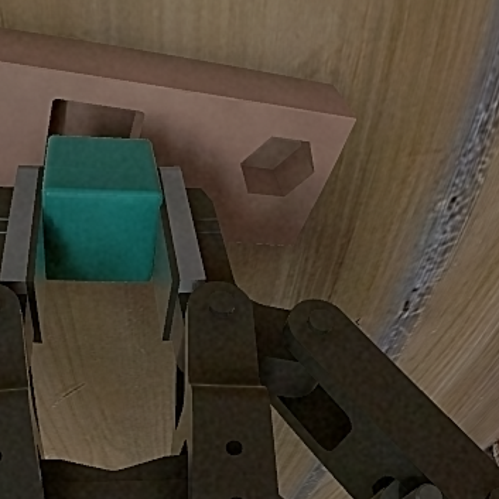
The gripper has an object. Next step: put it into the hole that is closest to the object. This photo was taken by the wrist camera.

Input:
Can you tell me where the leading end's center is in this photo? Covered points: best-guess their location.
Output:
(97, 179)
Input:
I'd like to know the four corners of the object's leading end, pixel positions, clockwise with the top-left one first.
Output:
(48, 132), (151, 137), (142, 221), (47, 218)
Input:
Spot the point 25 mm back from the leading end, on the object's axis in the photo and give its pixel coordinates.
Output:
(100, 239)
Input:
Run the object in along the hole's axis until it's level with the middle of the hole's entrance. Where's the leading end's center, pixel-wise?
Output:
(97, 131)
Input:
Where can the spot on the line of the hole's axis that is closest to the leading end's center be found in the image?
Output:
(91, 193)
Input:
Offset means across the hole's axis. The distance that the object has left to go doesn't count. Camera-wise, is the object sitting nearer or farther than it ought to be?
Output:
nearer
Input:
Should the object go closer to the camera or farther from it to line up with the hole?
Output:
Farther
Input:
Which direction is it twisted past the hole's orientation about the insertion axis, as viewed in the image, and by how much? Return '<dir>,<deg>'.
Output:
counterclockwise,6
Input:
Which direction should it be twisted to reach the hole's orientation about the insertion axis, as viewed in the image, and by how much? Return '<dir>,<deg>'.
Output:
clockwise,6
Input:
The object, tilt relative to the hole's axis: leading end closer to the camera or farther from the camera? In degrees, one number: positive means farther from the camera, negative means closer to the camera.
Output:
7
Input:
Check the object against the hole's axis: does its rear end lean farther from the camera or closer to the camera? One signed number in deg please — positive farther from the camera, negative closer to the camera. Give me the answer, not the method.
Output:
-7
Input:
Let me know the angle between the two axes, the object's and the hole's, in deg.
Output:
7 degrees
